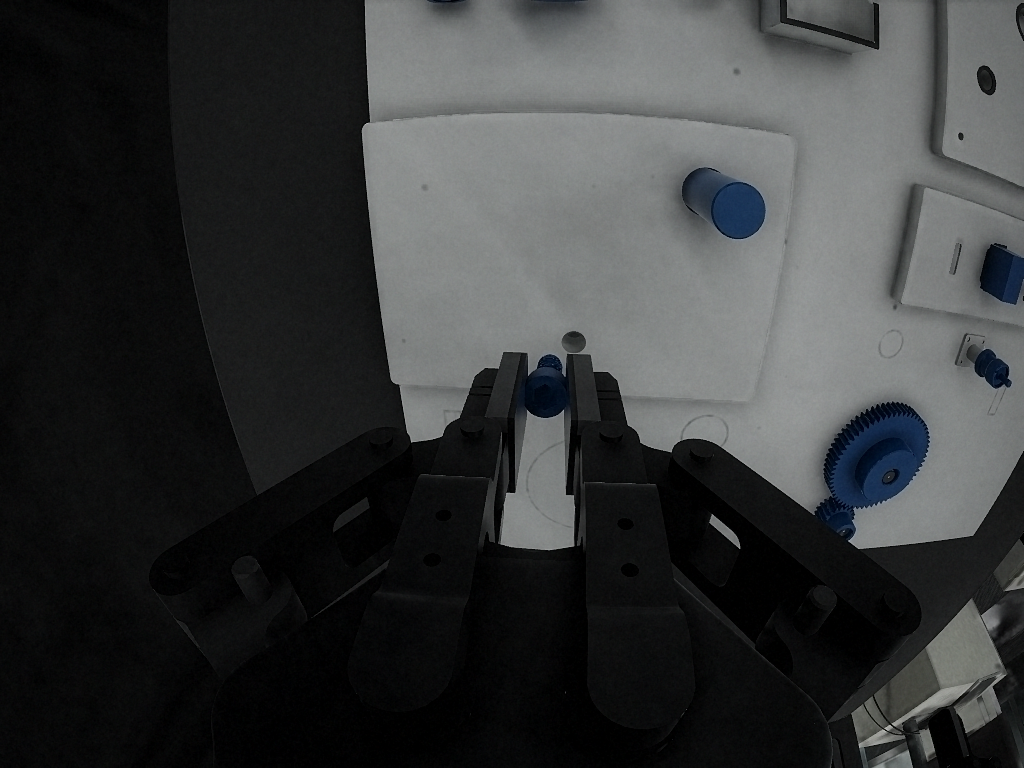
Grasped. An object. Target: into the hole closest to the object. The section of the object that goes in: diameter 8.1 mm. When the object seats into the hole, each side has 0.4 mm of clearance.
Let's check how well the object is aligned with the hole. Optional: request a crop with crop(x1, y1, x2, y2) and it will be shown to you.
crop(490, 270, 640, 420)
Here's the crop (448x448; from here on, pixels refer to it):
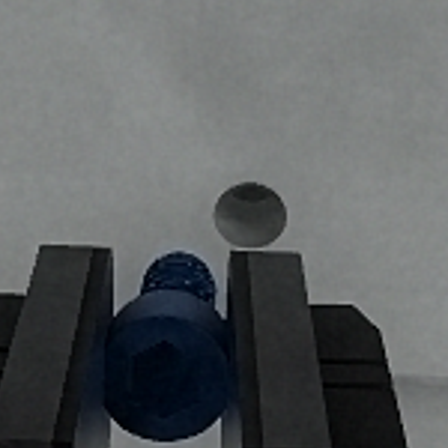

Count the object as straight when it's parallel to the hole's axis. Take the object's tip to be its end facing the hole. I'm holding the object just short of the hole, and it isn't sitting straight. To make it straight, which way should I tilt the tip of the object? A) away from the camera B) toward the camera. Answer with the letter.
B

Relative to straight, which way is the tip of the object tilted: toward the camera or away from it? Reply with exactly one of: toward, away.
away

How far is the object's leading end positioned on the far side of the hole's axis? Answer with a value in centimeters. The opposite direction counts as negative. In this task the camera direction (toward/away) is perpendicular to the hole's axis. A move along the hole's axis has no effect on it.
-0.23

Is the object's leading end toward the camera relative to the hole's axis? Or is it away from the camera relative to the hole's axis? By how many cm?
Toward, 0.23 cm
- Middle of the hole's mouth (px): (249, 216)
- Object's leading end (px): (179, 287)
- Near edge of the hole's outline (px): (252, 183)
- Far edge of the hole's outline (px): (246, 249)
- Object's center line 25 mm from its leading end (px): (166, 368)
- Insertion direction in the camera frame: [0.13, -0.50, 0.85]
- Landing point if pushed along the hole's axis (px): (191, 195)
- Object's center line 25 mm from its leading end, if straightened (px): (162, 411)
